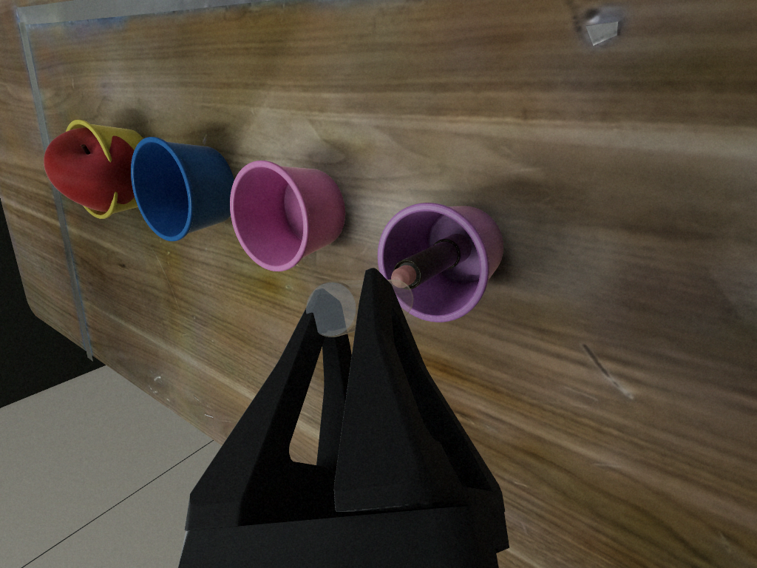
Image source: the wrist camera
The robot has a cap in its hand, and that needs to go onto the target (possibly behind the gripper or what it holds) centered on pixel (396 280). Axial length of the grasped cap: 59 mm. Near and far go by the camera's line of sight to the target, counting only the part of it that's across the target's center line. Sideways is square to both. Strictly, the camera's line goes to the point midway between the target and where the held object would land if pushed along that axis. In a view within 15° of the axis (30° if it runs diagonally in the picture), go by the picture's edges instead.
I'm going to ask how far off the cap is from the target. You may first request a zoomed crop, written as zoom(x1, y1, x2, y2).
zoom(350, 260, 450, 360)
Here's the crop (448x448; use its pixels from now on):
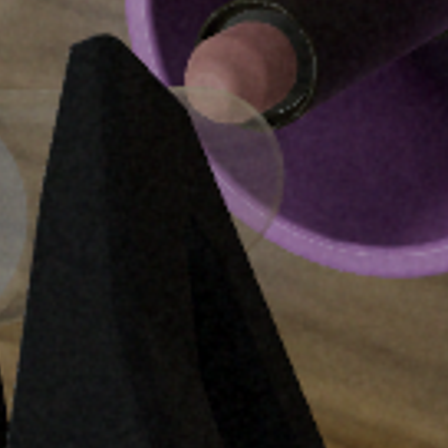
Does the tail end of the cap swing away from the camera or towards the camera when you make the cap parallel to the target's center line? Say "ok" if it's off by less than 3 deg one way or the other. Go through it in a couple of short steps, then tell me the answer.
Leading end at [192, 179]
30 mm back along its center line: [78, 193]
If it were straight, that would be at [22, 281]
The difference has a component of 77.5 px towards the camera
At about 8.32 px/mm, that's 77.5 / 8.32 = 9.3 mm
Its tail end leans asin(9.3 / 30) = 18° that way, so its leading end points away from the camera
Answer: away
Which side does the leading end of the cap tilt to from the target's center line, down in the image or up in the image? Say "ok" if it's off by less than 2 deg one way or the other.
down
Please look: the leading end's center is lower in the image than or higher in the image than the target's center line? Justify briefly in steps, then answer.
Leading end at [192, 179], target at [207, 90]
Gap along the axis ≈ 6.6 mm
Pushed straight on, it lands at [223, 160]
Its miss has a component of 69.1 px down in the image
Scale that way ≈ 9.43 px/mm
Offset = 69.1 / 9.43 = 7.3 mm
Answer: lower
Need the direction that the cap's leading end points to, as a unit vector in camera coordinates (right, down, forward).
[0.37, -0.01, 0.93]
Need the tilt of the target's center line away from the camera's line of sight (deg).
35
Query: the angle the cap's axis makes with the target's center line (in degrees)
20
